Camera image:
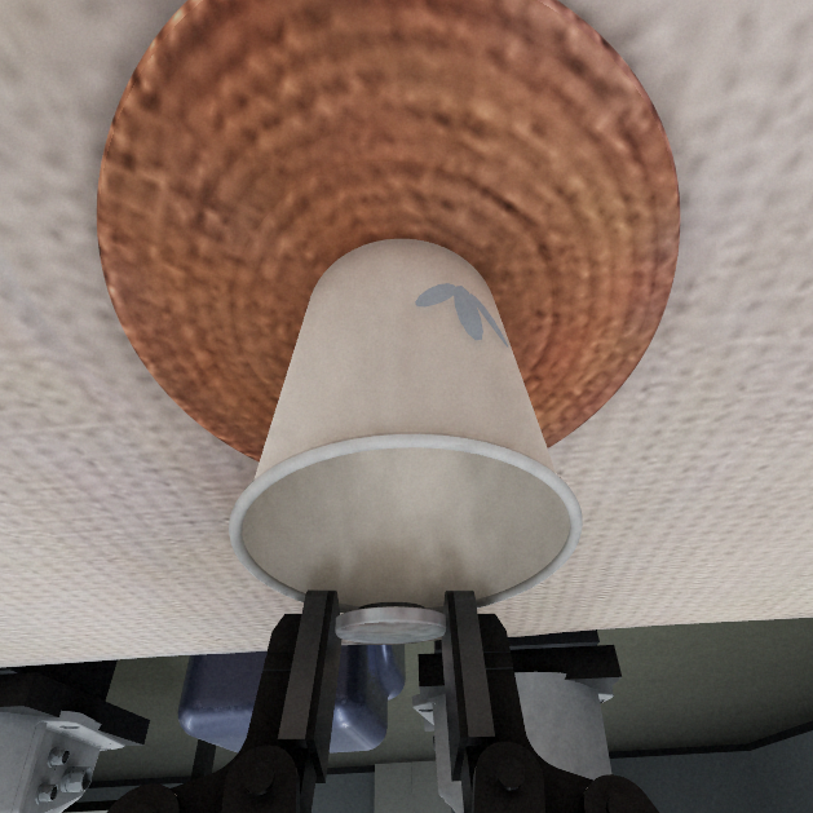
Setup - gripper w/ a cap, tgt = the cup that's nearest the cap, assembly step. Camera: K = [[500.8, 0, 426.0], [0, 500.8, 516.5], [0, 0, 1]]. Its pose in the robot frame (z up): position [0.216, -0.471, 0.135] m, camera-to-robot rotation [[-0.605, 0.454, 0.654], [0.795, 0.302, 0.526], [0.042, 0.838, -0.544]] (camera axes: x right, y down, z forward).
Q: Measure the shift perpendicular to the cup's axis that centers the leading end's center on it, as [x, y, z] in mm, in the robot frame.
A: [-22.5, -10.7, 0.0]
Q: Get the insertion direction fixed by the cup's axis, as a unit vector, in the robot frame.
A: [0.00, 0.00, -1.00]
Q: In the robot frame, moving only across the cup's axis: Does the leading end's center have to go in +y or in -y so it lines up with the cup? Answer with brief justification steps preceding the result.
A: Move right ≈ 4.2 mm, along [-0.57, 0.82, 0.00]
Move away from the camera ≈ -24.5 mm, along [0.82, 0.57, 0.00]
y: 4.2 × 0.82 + -24.5 × 0.57 = -10.5 mm
Answer: -y
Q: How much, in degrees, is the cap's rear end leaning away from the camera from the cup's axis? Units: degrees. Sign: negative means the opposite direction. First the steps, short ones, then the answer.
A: Leading end at (391, 610)
10 mm back along its center line: (391, 650)
If it were straight, that would be at (391, 649)
The difference has a component of 2.2 px away from the camera
At about 1.33 px/mm, that's 2.2 / 1.33 = 1.7 mm
Its rear end leans asin(1.7 / 10) = 10° that way, so its leading end points toward the camera
Answer: 10
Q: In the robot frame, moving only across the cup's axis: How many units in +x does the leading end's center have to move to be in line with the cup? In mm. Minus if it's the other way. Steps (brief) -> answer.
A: Move right ≈ 4.2 mm, along [-0.57, 0.82, 0.00]
Move away from the camera ≈ -24.5 mm, along [0.82, 0.57, 0.00]
x: 4.2 × -0.57 + -24.5 × 0.82 = -22.5 mm
Answer: -22.5
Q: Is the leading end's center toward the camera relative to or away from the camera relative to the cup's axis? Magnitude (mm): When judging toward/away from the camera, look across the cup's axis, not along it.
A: Away, 24.5 mm
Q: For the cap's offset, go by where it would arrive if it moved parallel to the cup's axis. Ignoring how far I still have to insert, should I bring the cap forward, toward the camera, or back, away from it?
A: I should bring it forward.
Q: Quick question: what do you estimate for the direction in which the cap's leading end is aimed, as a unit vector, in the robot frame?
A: [-0.13, -0.09, -0.99]
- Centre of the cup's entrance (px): (408, 554)
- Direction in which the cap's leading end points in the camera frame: [-0.03, -0.92, 0.40]
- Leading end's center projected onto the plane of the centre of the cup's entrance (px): (391, 601)
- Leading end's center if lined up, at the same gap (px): (409, 564)
